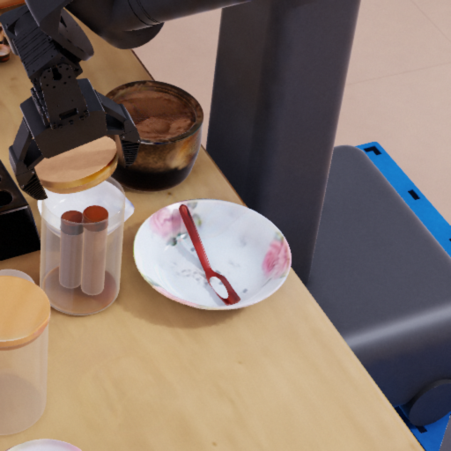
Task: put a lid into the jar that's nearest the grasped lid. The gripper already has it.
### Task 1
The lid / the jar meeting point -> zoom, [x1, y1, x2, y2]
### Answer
[0, 130, 170, 300]
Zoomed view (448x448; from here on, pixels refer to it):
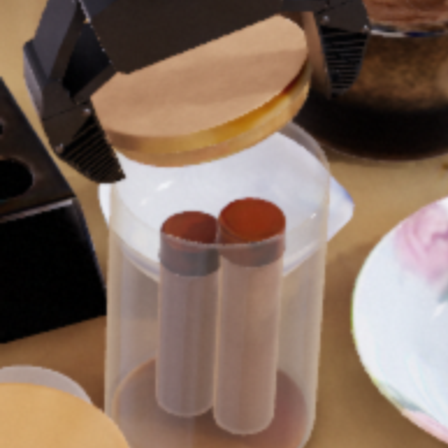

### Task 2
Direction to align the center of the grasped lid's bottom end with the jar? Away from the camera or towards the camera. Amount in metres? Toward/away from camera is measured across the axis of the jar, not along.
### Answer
towards, 0.0109 m

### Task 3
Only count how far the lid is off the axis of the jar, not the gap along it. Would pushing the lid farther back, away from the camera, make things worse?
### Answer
Yes

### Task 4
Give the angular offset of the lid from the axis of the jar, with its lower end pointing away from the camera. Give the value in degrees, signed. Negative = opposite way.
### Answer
-9

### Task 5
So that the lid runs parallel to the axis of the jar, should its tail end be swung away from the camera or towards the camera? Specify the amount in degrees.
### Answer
towards, 9°

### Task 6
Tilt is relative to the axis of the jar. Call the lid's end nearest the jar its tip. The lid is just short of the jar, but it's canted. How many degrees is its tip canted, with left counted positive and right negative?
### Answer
-18°
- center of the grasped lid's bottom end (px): (210, 110)
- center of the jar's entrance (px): (221, 173)
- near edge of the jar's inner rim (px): (218, 245)
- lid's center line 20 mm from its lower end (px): (197, 72)
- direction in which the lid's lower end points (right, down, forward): [0.23, 0.81, 0.54]
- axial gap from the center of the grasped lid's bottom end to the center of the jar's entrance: 0.0276 m
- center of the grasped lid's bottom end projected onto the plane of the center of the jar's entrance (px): (208, 157)
